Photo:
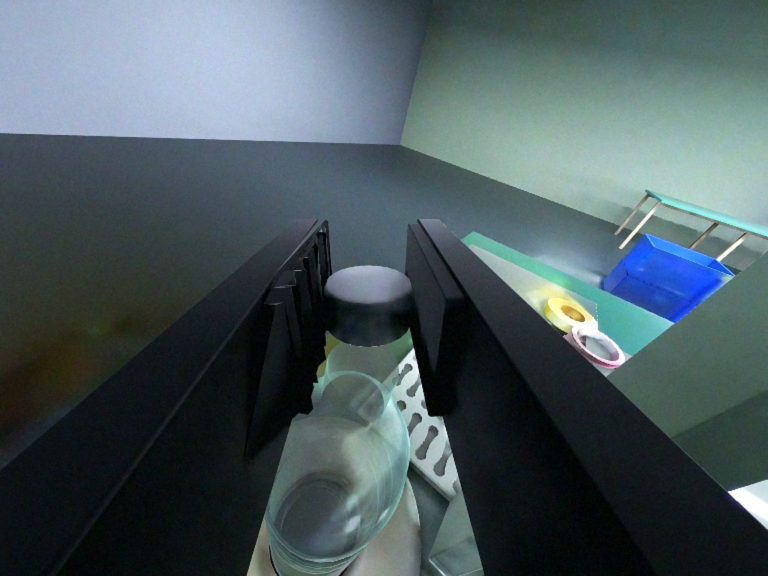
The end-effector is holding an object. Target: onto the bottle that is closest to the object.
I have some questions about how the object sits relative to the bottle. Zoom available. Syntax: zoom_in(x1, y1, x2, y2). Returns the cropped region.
zoom_in(270, 280, 470, 480)
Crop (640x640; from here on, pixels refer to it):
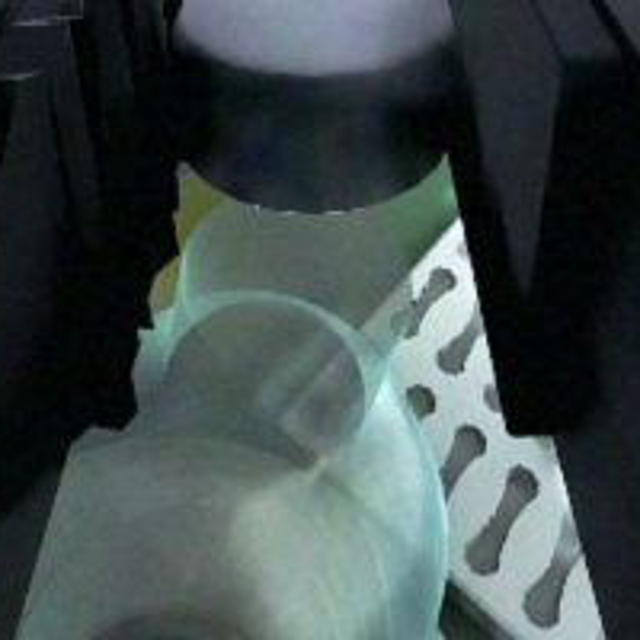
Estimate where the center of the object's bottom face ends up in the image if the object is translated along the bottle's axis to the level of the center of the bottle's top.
[298, 202]
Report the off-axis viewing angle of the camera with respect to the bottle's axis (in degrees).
37°
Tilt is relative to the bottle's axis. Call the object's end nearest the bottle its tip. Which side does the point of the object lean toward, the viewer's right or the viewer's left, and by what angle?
The viewer's right, 13°
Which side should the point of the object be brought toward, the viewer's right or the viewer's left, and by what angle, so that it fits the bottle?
The viewer's left, 13°
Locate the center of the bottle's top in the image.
[299, 275]
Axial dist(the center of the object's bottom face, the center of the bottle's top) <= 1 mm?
no
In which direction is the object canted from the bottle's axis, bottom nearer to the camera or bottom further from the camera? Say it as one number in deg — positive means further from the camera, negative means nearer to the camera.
-9
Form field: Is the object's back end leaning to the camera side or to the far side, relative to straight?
The back end leans 9° to the far side.
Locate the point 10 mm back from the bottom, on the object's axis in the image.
[315, 42]
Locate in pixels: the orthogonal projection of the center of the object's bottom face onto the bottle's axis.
[318, 208]
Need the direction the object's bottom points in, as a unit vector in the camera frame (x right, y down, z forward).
[-0.02, 0.89, 0.45]
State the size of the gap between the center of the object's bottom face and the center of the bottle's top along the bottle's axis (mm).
9.6 mm
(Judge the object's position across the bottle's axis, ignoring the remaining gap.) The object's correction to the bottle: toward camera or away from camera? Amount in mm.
Toward camera, 8.5 mm.
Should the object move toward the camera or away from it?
toward
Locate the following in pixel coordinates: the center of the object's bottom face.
[316, 136]
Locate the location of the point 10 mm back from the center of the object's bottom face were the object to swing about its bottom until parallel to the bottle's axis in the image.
[337, 56]
